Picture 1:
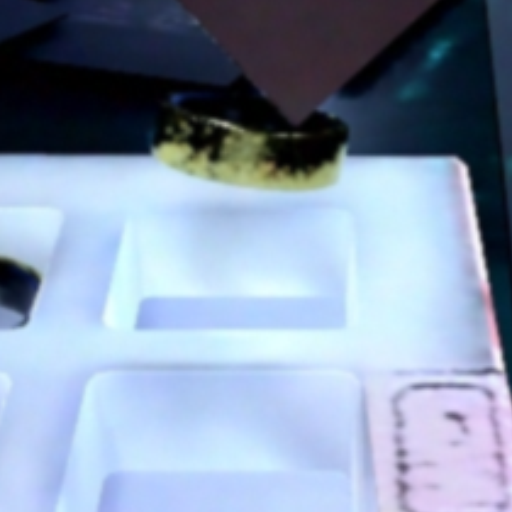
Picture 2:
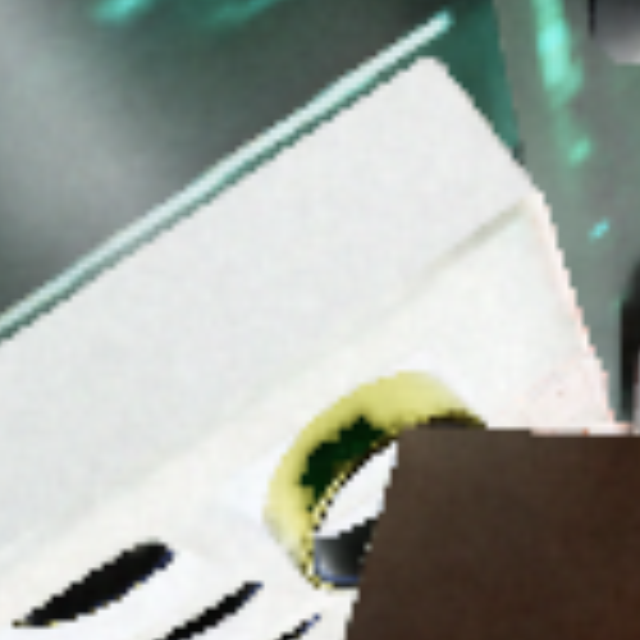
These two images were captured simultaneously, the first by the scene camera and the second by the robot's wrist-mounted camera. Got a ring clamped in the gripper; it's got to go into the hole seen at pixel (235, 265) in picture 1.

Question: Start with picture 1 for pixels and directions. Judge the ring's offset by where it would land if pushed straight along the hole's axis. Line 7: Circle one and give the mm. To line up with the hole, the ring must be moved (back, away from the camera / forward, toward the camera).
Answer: Forward, toward the camera, 13.5 mm

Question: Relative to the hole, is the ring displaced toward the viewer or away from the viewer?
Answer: Away from the viewer

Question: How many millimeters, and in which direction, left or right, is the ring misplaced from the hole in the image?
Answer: 1.5 mm, right

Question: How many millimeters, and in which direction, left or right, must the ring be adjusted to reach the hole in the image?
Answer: 1.5 mm, left

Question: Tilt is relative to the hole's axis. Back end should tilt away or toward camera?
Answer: toward

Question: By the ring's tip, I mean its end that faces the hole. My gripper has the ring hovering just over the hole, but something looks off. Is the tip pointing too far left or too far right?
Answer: Too far left.

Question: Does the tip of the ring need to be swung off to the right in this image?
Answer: Yes.
